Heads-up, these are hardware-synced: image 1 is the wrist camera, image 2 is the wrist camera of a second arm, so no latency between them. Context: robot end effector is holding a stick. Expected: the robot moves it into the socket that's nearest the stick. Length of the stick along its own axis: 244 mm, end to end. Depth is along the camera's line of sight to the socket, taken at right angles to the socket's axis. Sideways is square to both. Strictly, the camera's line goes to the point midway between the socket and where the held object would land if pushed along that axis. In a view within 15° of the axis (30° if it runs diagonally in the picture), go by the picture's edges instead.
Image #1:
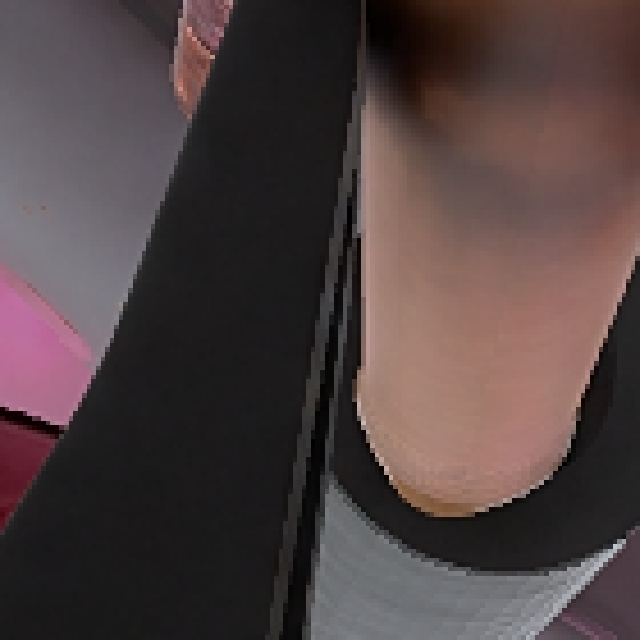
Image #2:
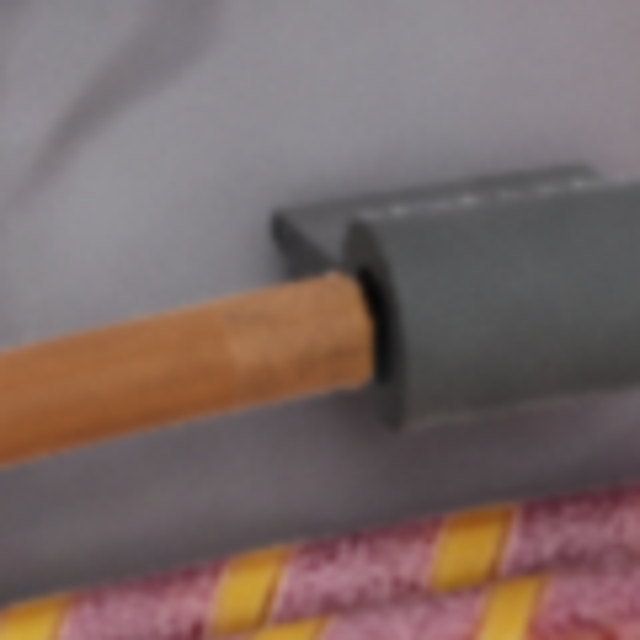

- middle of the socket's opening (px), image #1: [502, 375]
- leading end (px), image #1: [467, 405]
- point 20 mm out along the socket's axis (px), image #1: [540, 312]
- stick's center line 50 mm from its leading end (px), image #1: [490, 280]
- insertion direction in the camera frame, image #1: [-0.16, 0.31, 0.94]
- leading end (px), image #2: [354, 327]
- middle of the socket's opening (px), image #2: [373, 324]
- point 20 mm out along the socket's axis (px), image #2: [246, 348]
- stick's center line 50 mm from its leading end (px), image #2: [39, 399]
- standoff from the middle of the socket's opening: 4 mm
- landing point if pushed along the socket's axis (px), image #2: [381, 322]
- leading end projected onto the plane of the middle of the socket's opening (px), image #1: [460, 417]
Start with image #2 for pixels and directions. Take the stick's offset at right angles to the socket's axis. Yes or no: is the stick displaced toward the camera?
Yes
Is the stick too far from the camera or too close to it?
Too close to the camera, by 5 mm.
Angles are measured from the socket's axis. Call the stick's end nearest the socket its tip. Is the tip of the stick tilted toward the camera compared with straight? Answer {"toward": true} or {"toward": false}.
{"toward": false}
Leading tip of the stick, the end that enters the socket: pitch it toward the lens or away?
Toward the lens
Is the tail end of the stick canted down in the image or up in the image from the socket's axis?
down
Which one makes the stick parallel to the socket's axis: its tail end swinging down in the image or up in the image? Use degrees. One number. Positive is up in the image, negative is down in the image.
1.6
